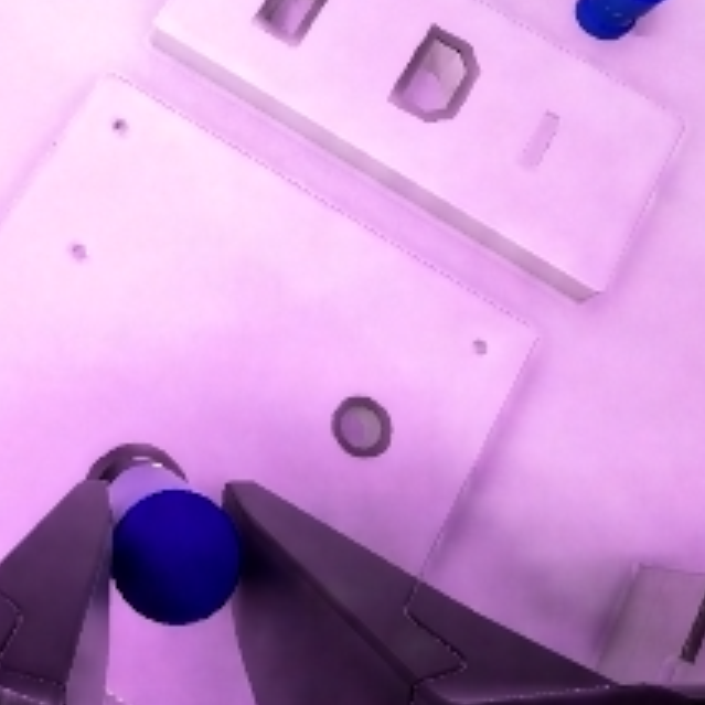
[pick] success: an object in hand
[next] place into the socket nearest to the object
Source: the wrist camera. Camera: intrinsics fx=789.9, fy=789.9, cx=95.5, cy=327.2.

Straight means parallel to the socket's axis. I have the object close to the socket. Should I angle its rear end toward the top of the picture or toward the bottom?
Top
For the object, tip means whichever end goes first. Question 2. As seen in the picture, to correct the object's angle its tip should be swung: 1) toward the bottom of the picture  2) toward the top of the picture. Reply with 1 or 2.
1
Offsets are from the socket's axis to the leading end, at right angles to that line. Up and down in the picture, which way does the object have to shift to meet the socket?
Up
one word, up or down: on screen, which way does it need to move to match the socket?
up
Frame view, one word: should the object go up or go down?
up
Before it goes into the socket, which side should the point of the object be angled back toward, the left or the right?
It should be angled back toward the left.
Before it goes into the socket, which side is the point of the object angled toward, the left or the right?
It's angled toward the right.
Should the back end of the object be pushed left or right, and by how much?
Right, 3°
